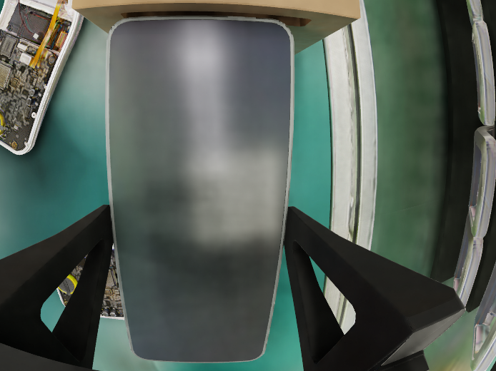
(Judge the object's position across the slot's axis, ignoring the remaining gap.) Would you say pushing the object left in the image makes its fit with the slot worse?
Yes
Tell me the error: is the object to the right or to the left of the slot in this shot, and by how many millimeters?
To the left, 6.3 millimeters
